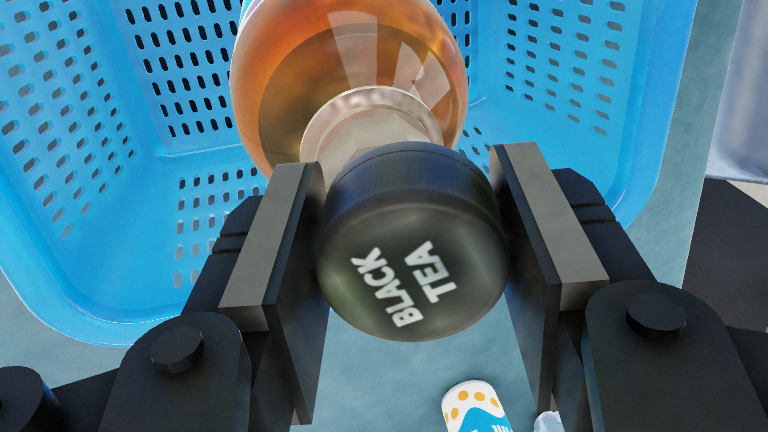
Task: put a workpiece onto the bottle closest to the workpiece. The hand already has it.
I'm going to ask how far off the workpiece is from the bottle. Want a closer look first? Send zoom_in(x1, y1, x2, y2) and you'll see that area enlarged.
zoom_in(320, 80, 600, 360)
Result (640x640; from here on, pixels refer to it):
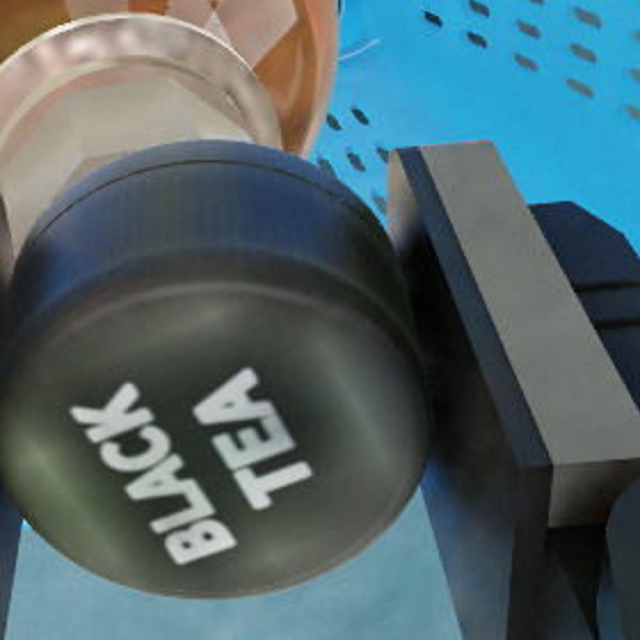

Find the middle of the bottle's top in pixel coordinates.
[155, 270]

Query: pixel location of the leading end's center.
[205, 315]

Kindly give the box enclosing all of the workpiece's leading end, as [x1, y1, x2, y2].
[10, 137, 404, 465]

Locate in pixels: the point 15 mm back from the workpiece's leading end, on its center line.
[210, 443]

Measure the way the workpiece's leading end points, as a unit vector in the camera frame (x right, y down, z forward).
[0.02, -0.56, 0.83]

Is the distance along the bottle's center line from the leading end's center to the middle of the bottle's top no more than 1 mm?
No

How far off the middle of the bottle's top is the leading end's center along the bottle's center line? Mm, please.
11.2 mm

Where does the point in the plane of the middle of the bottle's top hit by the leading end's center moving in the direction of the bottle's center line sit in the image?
[176, 243]

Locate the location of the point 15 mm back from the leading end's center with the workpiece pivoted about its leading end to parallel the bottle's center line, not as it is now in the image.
[256, 438]

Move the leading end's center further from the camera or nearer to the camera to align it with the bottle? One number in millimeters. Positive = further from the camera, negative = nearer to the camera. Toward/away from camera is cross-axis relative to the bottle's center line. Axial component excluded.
1.7

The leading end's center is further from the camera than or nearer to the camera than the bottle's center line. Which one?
Nearer

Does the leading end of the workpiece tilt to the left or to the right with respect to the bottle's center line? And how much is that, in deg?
Right, 11 deg
